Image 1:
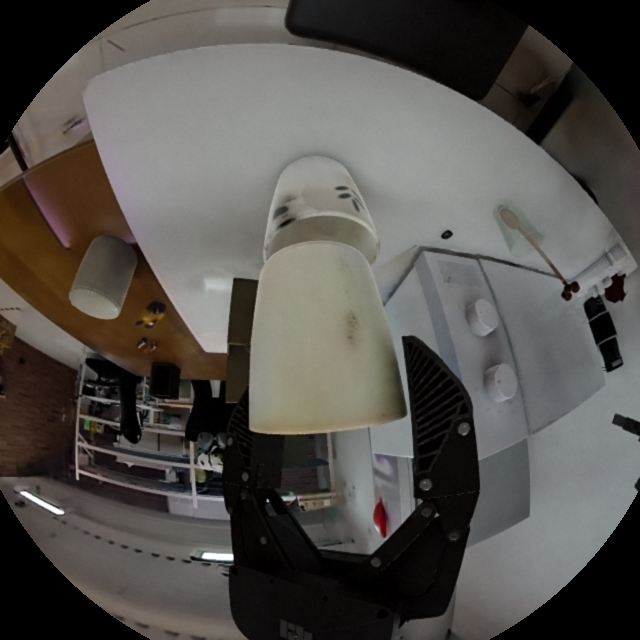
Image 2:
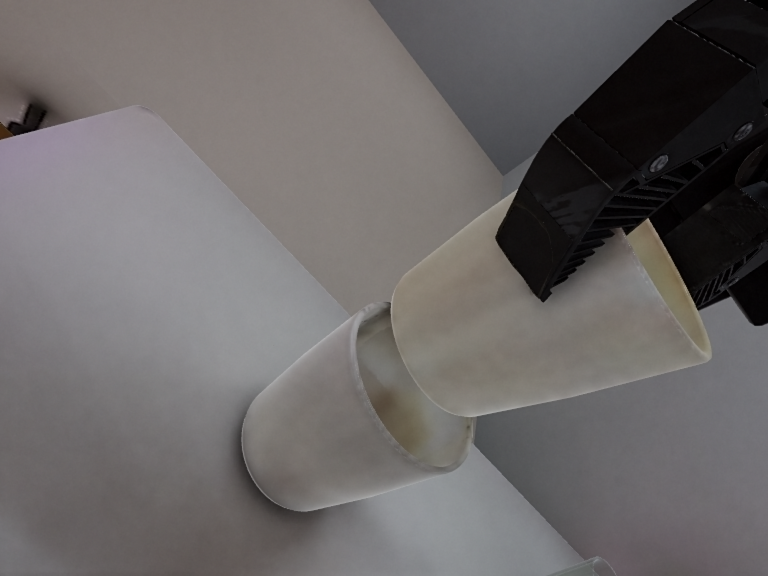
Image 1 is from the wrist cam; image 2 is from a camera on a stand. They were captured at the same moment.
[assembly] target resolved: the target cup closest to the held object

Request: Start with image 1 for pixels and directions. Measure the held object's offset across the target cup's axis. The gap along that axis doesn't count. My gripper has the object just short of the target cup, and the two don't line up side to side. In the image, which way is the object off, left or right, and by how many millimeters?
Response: Left, 6 mm
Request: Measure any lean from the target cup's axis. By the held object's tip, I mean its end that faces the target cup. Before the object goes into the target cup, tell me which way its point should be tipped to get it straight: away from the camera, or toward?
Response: Away
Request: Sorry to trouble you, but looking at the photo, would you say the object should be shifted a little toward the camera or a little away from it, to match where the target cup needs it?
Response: away
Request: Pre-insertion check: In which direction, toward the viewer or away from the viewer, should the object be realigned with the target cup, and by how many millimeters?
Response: Away from the viewer, 8 mm
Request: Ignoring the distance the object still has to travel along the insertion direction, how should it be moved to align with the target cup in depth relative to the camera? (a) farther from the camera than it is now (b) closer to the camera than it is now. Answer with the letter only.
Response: a
